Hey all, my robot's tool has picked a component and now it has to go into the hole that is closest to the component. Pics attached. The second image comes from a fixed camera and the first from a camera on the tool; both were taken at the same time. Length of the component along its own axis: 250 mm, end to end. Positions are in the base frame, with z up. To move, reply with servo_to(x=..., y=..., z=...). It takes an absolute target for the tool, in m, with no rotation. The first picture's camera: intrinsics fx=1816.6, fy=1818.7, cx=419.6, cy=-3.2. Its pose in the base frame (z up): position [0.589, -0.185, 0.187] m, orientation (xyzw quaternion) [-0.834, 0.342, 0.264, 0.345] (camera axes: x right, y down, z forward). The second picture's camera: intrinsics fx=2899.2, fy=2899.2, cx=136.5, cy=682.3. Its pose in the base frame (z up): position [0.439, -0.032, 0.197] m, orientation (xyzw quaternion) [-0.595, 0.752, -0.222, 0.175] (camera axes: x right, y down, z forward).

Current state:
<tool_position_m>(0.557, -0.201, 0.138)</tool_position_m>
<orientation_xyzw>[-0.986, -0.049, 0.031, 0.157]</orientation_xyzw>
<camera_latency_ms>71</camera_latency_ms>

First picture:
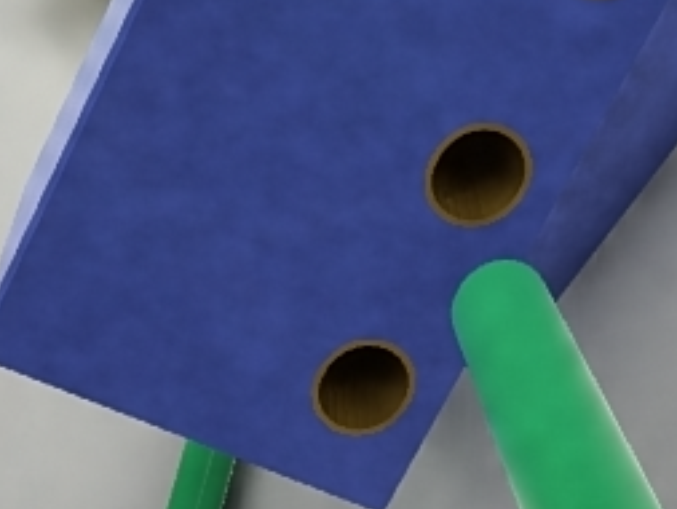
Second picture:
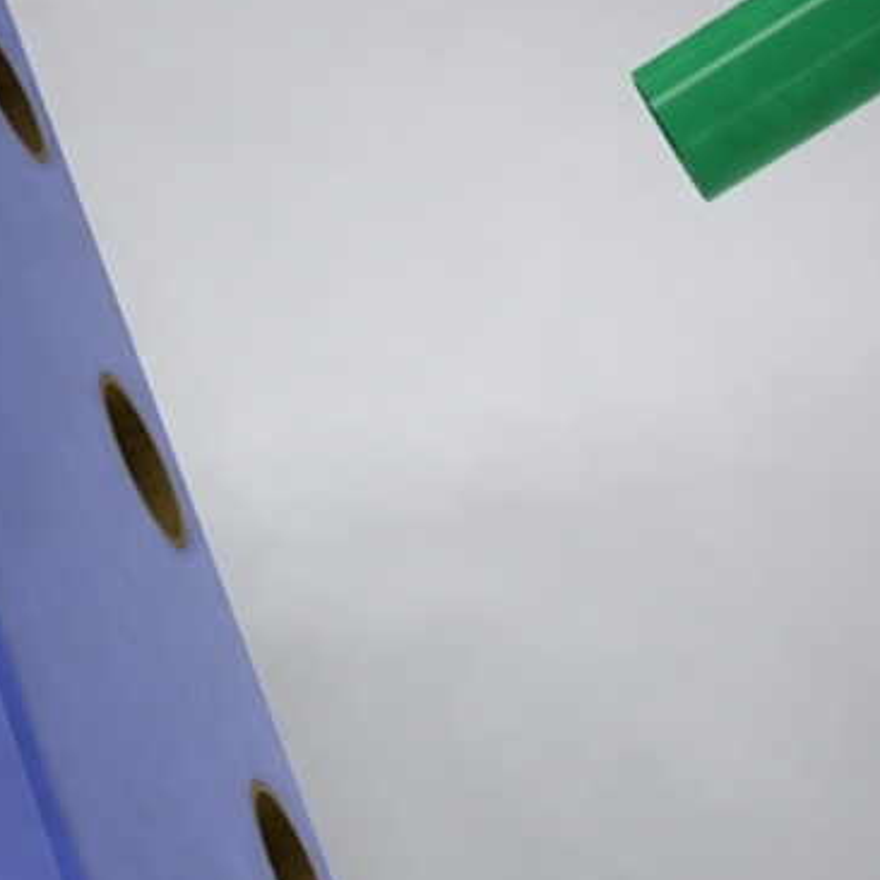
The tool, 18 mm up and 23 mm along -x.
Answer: servo_to(x=0.534, y=-0.201, z=0.156)
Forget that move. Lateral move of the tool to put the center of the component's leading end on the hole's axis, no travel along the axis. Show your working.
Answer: Now at (0.557, -0.201, 0.138)
Move by (-0.002, -0.001, -0.003)
x: 0.557 - 0.002 = 0.555
y: -0.201 - 0.001 = -0.202
z: 0.138 - 0.003 = 0.135
=> servo_to(x=0.555, y=-0.202, z=0.135)
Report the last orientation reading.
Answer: [-0.986, -0.049, 0.031, 0.157]
